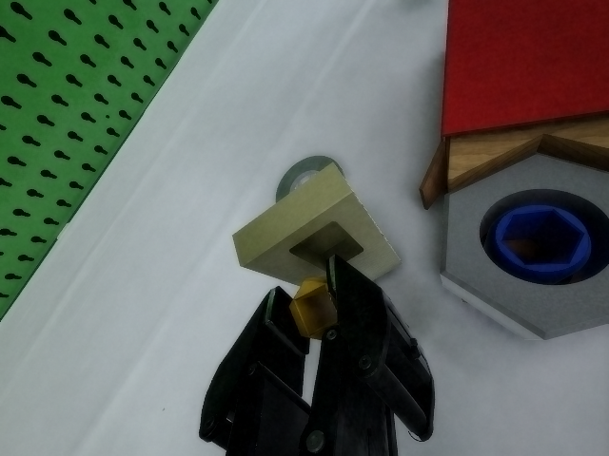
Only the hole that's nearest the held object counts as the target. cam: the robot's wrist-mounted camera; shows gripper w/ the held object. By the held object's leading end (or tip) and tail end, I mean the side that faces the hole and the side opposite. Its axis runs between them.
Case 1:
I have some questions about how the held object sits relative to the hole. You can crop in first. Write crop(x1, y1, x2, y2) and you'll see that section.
crop(170, 150, 380, 360)
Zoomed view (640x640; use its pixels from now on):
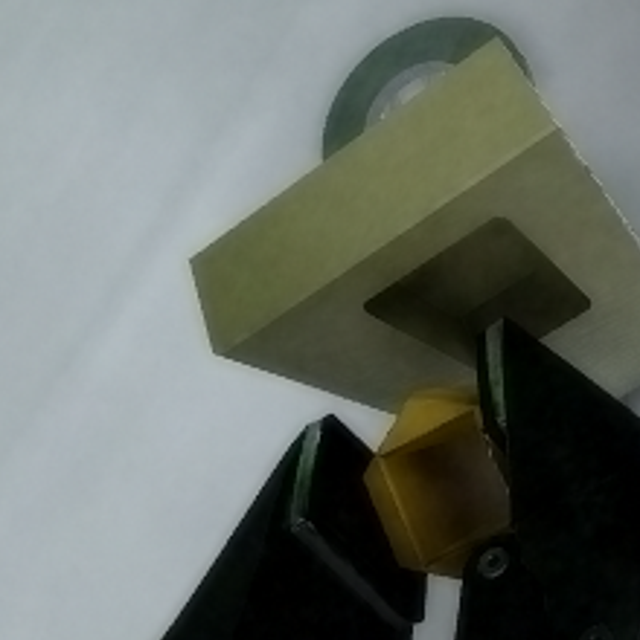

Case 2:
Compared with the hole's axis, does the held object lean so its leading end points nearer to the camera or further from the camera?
nearer

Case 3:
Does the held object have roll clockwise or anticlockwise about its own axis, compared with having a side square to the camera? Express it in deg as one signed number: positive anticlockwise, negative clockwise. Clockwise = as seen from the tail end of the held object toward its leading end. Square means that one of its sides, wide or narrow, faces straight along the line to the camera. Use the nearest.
19

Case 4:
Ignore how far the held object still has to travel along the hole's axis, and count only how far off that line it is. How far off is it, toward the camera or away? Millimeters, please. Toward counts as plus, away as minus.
-3 mm

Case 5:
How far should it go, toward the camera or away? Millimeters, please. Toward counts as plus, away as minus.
+3 mm

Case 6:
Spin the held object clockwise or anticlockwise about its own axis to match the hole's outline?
clockwise

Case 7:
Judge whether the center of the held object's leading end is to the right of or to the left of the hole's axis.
left

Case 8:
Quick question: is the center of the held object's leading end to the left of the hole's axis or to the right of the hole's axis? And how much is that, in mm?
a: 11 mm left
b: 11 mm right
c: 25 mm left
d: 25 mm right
a

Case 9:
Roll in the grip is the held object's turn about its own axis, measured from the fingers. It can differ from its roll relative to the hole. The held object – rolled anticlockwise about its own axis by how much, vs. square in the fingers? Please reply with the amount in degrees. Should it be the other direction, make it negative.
0

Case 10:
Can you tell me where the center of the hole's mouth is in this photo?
(490, 306)

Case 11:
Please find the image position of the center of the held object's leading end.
(461, 385)

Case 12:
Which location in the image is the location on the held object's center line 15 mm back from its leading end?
(499, 466)

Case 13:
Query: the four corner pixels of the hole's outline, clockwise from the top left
(356, 307), (501, 212), (596, 305), (482, 373)

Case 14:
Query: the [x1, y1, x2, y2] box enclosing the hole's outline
[356, 212, 596, 373]

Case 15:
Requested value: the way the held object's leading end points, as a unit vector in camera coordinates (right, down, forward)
[-0.41, -0.86, 0.31]

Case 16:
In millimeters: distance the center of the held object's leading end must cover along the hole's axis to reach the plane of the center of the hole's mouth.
10 mm

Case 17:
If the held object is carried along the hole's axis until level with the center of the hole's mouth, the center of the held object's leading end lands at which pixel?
(440, 338)

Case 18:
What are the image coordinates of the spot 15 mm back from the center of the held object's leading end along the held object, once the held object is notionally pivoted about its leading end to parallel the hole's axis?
(497, 464)
